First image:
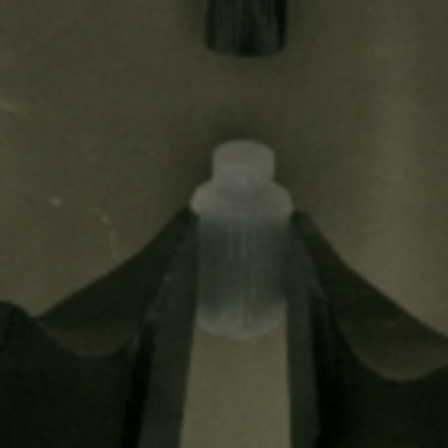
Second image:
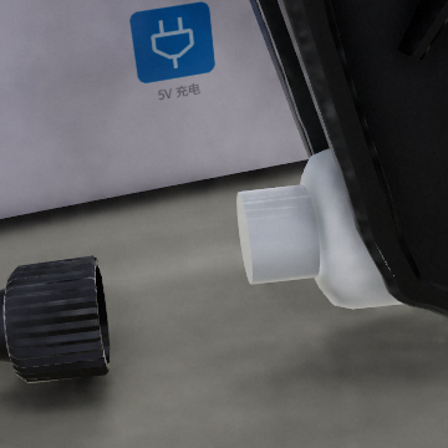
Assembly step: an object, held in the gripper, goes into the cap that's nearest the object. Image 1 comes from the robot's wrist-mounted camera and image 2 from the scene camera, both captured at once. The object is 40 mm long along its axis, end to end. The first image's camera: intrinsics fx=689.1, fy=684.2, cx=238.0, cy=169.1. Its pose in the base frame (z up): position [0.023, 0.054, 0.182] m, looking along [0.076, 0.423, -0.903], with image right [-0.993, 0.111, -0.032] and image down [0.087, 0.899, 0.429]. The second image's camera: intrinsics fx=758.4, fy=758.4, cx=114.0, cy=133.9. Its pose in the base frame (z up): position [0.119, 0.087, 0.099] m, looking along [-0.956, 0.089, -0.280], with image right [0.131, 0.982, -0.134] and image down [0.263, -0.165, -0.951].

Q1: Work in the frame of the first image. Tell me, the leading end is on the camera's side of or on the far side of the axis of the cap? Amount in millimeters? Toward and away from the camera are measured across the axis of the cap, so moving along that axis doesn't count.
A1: camera's side, 8.0 mm

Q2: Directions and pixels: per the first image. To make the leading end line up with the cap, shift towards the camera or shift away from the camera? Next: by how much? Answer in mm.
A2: away, 8.0 mm

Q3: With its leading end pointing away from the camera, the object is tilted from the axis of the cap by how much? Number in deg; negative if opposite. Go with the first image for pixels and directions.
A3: -1

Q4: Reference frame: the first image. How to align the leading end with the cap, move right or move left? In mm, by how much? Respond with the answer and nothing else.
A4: left, 0.4 mm

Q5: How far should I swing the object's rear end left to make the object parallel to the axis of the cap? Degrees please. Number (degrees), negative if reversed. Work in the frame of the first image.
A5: -1
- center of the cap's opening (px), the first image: (245, 47)
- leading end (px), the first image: (244, 152)
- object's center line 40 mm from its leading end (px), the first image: (237, 313)
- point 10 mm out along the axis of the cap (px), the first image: (243, 94)
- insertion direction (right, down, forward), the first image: [0.02, -0.90, -0.43]
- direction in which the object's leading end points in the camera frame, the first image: [0.03, -0.90, -0.44]
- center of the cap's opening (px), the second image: (102, 313)
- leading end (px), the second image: (244, 237)
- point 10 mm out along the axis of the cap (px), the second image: (178, 304)
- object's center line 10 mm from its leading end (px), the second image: (322, 229)
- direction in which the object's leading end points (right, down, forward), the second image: [-0.99, 0.12, 0.05]
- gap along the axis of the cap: 19.5 mm
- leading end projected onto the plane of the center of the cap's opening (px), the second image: (93, 256)
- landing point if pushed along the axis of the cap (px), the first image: (246, 58)
